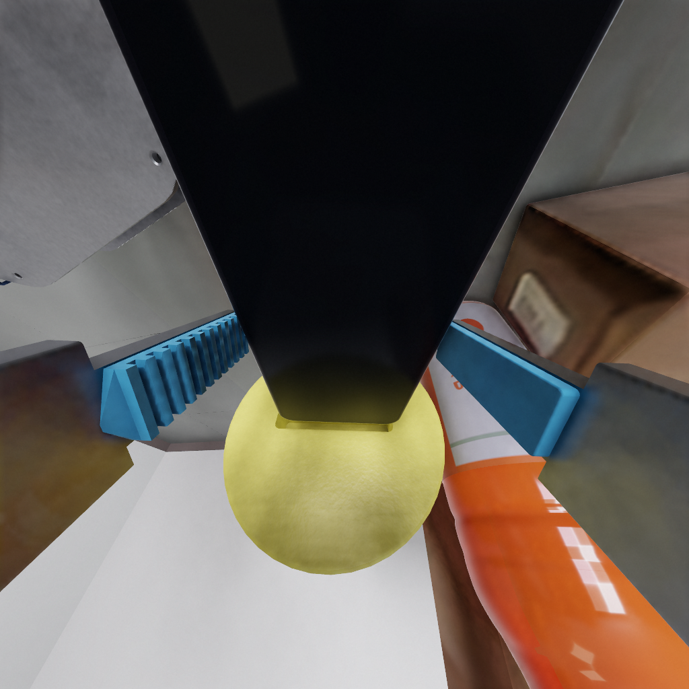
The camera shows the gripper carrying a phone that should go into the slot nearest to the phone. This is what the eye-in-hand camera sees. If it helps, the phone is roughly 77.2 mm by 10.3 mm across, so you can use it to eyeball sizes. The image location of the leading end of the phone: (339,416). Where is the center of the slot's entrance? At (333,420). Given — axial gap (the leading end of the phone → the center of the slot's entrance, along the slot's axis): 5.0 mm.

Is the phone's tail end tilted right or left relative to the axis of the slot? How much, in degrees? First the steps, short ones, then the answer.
Leading end at (339,416)
50 mm back along its center line: (341,373)
If it were straight, that would be at (333,373)
The difference has a component of 7.6 px right
At about 1.99 px/mm, that's 7.6 / 1.99 = 3.8 mm
Its tail end leans asin(3.8 / 50) = 4° that way, so its leading end points left
So: 4° right
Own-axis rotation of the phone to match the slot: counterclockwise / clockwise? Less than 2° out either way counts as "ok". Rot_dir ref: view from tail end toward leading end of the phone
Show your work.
Across its leading end, its midline runs from (289,414) to (389,418)
Matched to the slot, that would run from (289,413) to (389,419)
So it's rolled about 1° counterclockwise
So: ok
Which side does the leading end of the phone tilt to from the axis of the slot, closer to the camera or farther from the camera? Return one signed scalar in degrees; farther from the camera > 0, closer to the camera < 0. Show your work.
If it were straight, the phone would be seen about 25° from end-on
It's seen about 24° from end-on
Its tail end leans 25 - 24 = 1° closer to the camera, so its leading end points farther from the camera
So: 1
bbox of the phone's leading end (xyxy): [289, 408, 389, 425]
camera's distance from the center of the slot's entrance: 15.5 cm
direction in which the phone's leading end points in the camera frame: [-0.03, 0.68, 0.73]
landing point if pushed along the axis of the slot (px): (340,419)
